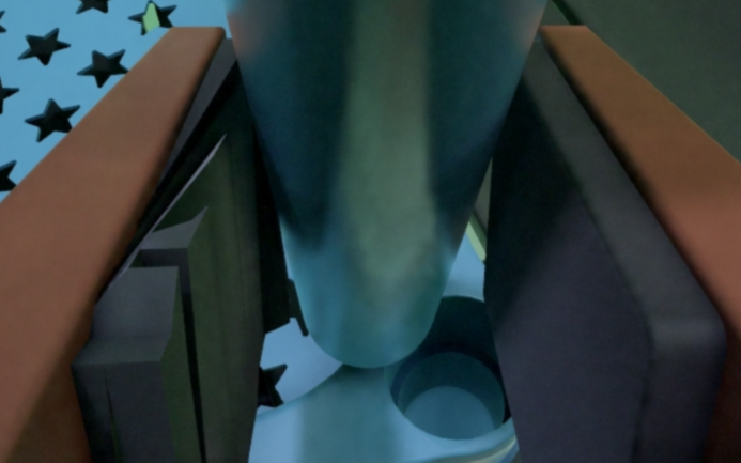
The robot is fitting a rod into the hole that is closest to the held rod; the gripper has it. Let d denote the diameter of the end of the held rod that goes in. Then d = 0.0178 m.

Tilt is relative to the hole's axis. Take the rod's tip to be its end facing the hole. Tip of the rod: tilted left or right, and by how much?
Left by 4°
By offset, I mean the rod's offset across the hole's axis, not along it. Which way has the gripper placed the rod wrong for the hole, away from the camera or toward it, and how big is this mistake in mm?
Away from the camera, 6.0 mm.
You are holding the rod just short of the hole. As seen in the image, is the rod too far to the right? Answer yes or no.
No
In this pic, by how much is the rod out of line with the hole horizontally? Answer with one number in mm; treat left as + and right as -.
+11.7 mm
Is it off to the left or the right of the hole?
left
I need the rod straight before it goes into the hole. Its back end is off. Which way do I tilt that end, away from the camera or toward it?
Away from the camera.
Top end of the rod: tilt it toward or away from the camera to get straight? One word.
away
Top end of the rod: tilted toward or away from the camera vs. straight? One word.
toward
